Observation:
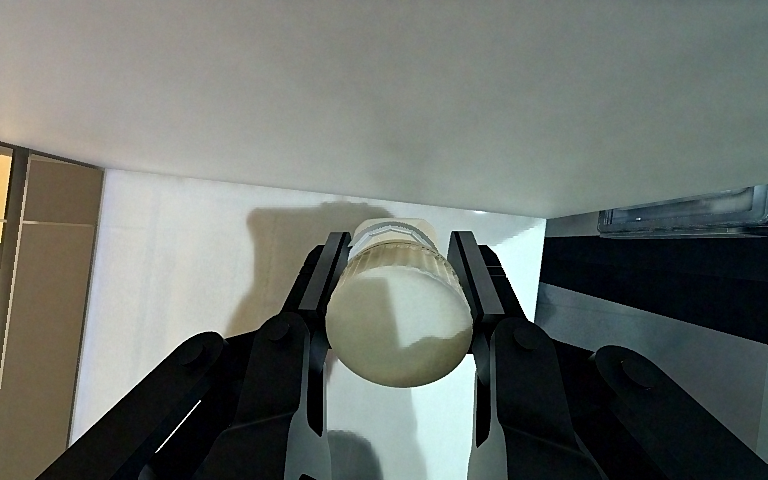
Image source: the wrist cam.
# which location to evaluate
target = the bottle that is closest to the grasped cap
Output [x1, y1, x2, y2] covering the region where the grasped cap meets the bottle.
[290, 180, 510, 400]
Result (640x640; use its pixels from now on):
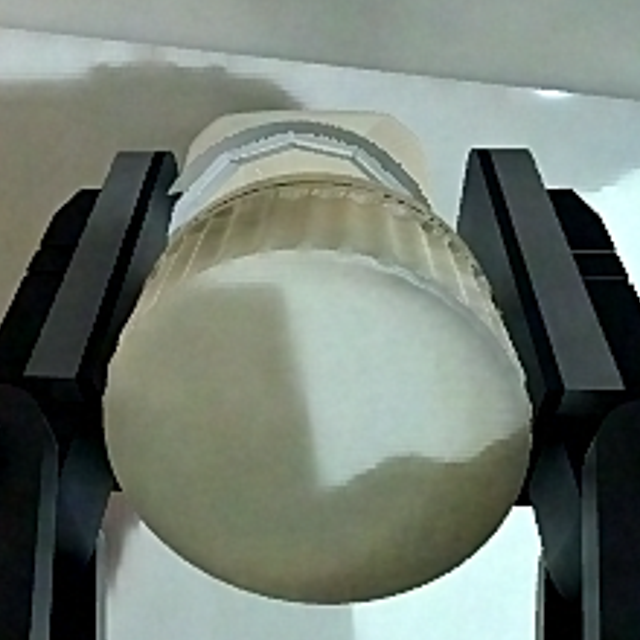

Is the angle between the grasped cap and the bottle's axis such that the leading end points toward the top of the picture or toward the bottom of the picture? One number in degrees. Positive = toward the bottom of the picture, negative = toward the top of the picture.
-18

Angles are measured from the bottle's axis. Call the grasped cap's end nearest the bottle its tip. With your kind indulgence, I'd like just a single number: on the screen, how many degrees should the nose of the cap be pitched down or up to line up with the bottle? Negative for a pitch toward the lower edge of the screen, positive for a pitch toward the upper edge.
-18°

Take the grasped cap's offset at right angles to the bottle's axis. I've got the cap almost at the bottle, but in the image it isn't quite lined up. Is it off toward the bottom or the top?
bottom
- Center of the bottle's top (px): (295, 268)
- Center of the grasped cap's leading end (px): (317, 336)
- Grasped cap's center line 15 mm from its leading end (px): (313, 418)
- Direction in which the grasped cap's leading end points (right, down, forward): [0.09, -0.30, 0.95]

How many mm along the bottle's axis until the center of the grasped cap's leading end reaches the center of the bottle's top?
Hard to tell from nearly end-on: probably 4 to 15 mm. A look from the side would help.
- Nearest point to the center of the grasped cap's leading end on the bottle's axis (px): (293, 277)
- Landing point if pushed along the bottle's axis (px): (317, 323)
